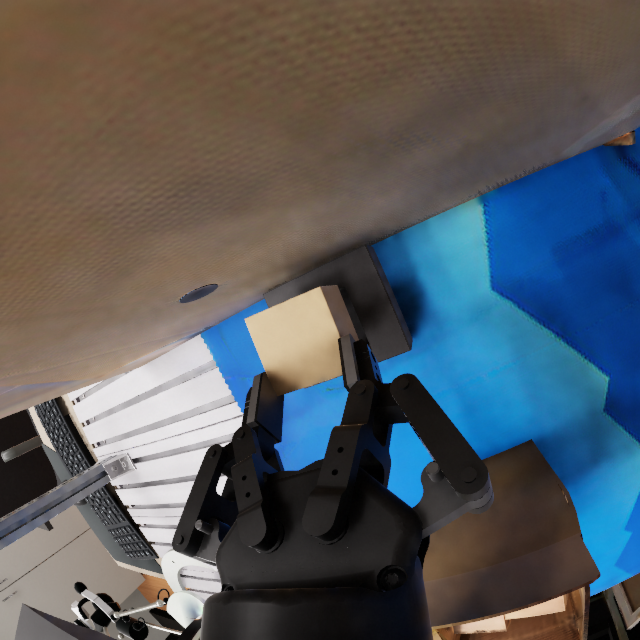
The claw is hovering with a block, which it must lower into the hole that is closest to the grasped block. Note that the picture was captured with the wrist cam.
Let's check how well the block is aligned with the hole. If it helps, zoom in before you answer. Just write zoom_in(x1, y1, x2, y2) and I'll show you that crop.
zoom_in(240, 250, 400, 410)
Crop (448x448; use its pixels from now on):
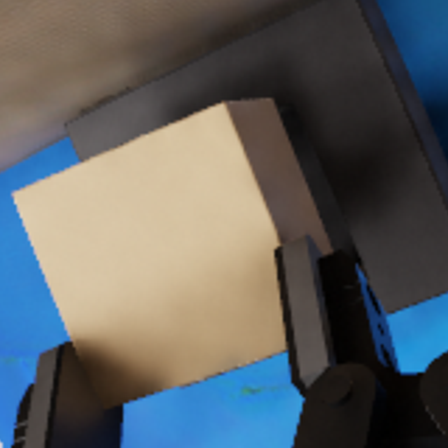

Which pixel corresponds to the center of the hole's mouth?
(246, 226)

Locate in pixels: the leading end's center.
(218, 227)

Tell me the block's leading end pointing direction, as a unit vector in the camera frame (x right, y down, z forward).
[0.23, -0.12, 0.97]

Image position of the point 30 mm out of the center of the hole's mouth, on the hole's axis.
(211, 250)

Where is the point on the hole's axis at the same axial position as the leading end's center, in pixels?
(225, 240)

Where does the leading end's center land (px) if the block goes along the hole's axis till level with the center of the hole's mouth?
(240, 214)

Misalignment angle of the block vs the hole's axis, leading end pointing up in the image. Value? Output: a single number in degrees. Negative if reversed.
-2

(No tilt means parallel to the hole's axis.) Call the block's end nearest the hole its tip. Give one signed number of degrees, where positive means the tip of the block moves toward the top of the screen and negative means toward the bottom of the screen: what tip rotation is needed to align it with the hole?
2

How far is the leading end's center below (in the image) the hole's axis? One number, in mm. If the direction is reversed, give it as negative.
-3.3

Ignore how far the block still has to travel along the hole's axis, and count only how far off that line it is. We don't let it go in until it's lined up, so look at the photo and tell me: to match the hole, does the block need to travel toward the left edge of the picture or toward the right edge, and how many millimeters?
Toward the right edge, 1.7 mm

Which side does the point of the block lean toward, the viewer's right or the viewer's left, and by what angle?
The viewer's left, 4°

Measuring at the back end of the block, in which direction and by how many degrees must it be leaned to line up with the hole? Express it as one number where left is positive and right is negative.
+4°

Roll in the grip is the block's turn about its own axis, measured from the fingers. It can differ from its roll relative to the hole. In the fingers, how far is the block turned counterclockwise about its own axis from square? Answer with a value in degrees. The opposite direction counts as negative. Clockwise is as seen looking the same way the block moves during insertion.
-4
